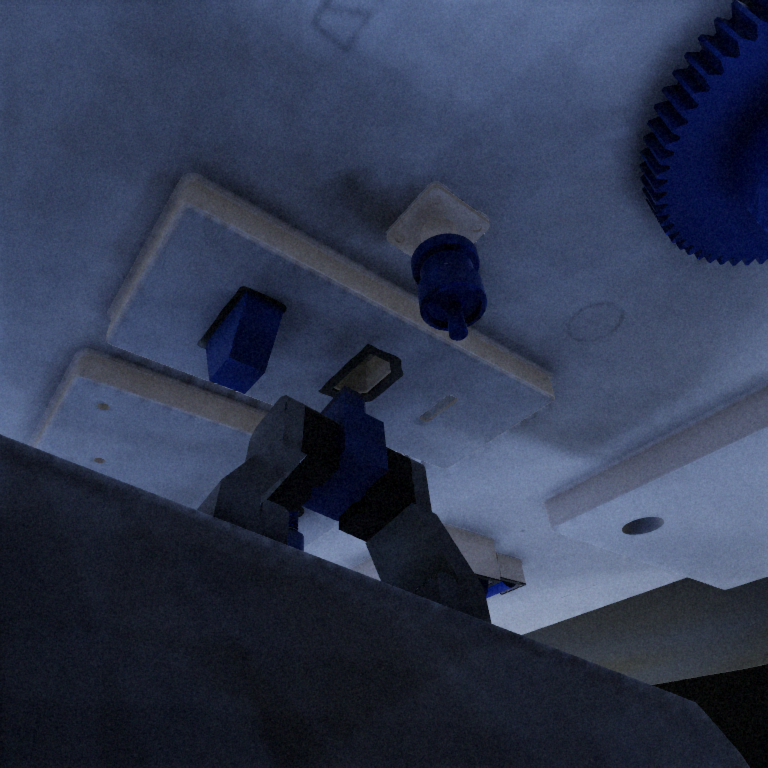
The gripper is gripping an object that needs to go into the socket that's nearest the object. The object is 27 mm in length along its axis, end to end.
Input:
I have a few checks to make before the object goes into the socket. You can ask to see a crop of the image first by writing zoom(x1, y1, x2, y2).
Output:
zoom(230, 310, 450, 530)
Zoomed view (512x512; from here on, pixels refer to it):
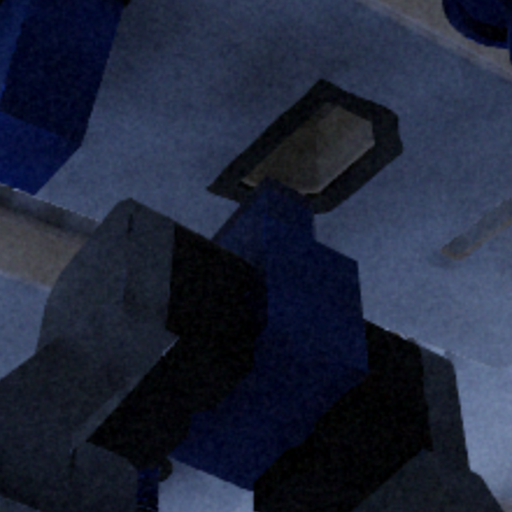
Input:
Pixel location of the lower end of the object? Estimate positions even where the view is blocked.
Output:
[254, 236]
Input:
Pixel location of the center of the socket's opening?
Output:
[314, 159]
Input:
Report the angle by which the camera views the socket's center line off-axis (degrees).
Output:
51 degrees
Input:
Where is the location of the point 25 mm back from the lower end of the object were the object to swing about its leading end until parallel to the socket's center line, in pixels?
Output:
[257, 431]
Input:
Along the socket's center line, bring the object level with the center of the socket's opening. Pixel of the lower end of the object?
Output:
[253, 169]
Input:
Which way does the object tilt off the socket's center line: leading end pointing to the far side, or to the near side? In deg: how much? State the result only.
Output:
far side, 13 degrees
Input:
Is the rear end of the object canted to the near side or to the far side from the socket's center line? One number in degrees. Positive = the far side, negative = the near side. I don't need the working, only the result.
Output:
-13
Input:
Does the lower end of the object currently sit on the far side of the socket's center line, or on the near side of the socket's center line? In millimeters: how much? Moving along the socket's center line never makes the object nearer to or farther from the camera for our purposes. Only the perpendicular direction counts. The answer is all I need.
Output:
far side, 1.6 mm
